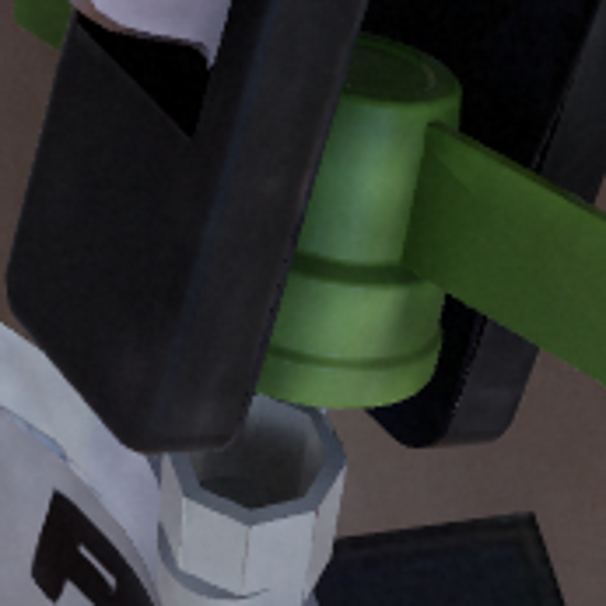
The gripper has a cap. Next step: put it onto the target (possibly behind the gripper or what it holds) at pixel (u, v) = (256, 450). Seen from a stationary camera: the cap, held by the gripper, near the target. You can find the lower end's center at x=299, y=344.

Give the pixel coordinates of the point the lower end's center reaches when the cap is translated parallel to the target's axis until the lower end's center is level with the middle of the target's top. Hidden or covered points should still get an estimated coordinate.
x=286, y=427

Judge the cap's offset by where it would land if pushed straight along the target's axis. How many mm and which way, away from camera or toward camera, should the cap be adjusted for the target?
2 mm toward the camera.

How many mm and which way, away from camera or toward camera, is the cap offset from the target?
2 mm away from the camera.

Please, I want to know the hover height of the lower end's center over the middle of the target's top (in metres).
0.009

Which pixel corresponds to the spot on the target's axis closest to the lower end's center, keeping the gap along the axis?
x=267, y=366

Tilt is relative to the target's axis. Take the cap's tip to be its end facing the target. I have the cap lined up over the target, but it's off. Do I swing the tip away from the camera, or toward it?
Away from the camera.

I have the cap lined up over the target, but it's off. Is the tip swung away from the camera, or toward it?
Toward the camera.

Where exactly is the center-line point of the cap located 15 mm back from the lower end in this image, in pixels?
x=344, y=134

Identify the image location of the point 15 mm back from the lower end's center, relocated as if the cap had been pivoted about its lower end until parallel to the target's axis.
x=322, y=189

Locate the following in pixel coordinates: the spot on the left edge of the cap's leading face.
x=163, y=317

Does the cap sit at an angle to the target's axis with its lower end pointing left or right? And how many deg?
4 degrees left

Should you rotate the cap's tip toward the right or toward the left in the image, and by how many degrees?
Toward the right, 4°
